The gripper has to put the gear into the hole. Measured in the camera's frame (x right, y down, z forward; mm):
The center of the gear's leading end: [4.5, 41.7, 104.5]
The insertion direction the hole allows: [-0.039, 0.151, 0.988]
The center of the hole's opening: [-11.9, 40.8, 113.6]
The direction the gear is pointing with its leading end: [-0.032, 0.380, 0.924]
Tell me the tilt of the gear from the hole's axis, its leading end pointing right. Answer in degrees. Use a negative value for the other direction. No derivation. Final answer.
0
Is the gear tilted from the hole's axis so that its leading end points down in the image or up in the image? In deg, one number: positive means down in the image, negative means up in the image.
14
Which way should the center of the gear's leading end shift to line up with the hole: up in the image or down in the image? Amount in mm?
up, 2.3 mm
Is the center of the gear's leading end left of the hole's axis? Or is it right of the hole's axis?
right
